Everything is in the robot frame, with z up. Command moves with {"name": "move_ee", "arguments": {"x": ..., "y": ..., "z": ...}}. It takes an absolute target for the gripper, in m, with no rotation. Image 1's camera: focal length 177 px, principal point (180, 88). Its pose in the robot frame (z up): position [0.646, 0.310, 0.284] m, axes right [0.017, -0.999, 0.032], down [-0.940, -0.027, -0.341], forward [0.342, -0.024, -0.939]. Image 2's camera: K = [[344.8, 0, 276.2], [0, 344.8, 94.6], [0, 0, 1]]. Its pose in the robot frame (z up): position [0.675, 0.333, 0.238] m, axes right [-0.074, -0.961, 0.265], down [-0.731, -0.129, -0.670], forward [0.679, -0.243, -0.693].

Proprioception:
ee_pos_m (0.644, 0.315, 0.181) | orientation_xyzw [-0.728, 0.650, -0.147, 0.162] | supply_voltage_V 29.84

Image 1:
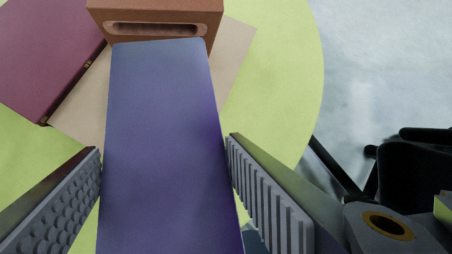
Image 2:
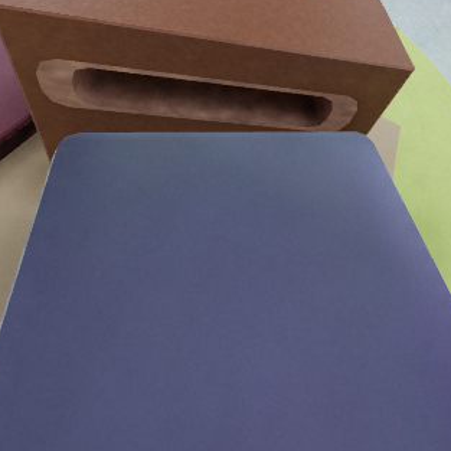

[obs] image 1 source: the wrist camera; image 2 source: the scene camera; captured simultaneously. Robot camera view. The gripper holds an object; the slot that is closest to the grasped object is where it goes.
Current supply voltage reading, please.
29.84 V
